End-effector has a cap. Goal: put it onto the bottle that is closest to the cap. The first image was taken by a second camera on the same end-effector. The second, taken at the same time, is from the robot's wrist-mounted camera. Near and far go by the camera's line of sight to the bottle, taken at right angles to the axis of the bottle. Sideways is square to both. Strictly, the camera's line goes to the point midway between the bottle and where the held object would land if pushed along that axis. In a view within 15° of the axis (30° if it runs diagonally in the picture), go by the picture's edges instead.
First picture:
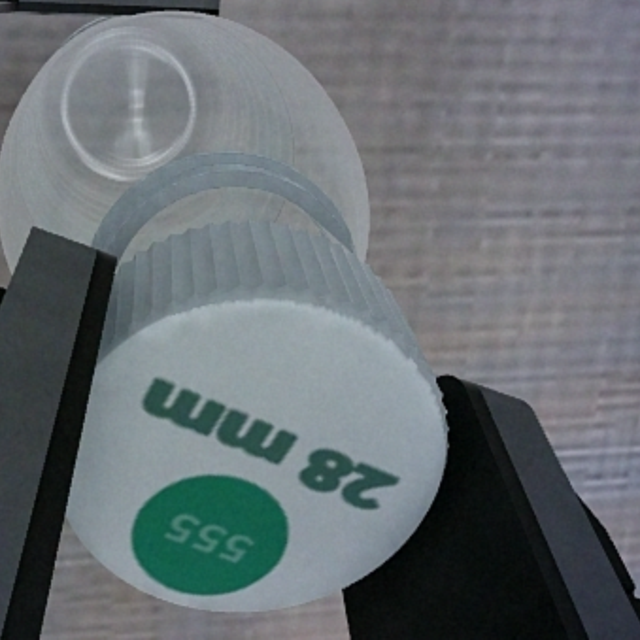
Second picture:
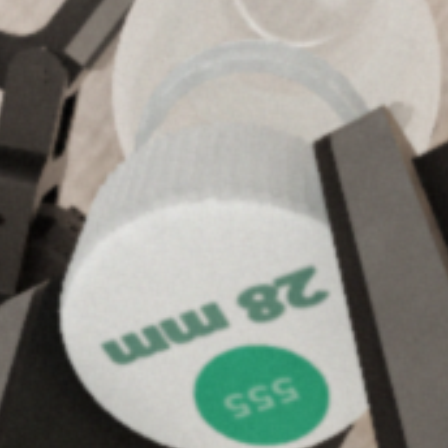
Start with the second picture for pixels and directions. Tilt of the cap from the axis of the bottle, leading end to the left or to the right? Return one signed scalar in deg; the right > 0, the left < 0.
-6
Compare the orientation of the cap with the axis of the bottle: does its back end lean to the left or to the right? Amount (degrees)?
6° right
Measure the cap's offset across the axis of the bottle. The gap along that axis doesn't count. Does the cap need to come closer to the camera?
Yes.
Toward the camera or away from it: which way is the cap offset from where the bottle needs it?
Away
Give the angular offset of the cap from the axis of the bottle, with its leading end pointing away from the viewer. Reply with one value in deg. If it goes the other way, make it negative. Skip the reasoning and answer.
-8
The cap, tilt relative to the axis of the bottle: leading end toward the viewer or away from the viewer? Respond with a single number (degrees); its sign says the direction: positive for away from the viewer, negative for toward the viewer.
-8
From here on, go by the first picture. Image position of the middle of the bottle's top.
(250, 346)
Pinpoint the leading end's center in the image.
(238, 380)
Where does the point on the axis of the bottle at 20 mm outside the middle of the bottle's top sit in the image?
(303, 448)
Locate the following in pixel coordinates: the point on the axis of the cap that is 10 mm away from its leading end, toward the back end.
(250, 448)
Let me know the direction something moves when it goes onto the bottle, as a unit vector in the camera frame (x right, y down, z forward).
[-0.13, -0.31, 0.94]
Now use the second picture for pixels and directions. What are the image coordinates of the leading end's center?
(233, 255)
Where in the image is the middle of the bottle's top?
(242, 214)
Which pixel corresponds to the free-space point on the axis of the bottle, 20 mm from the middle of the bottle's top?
(216, 310)
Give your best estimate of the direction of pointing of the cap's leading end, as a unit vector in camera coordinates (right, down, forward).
[0.08, -0.44, 0.89]
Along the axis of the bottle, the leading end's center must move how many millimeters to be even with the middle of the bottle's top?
5.2 mm
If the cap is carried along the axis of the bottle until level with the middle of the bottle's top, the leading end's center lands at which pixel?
(239, 233)
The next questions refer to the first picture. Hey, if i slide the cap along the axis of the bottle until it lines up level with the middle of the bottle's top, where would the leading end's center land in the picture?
(228, 358)
